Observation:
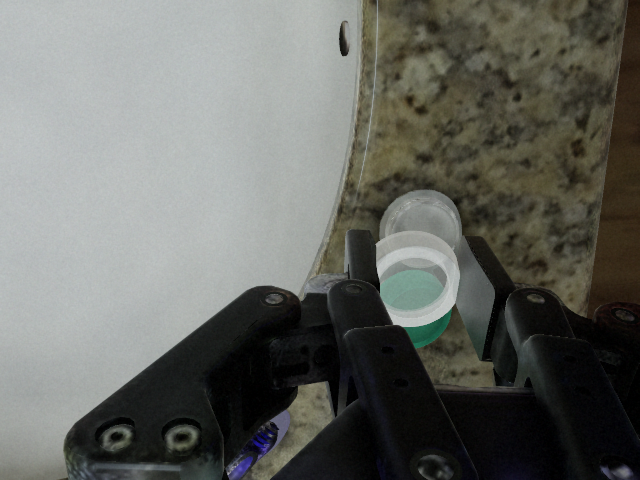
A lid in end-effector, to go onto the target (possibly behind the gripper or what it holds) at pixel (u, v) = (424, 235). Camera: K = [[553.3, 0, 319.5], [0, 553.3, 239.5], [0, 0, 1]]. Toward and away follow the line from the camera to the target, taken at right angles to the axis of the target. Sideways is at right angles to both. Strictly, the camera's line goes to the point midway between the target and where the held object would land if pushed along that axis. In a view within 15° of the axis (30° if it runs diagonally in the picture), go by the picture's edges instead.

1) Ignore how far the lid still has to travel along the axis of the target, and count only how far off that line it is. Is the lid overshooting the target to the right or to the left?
left

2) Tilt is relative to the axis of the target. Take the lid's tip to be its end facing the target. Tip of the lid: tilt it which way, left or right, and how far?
7.3° to the left

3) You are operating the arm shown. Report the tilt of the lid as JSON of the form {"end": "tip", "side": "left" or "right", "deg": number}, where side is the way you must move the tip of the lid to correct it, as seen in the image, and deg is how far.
{"end": "tip", "side": "left", "deg": 7.3}
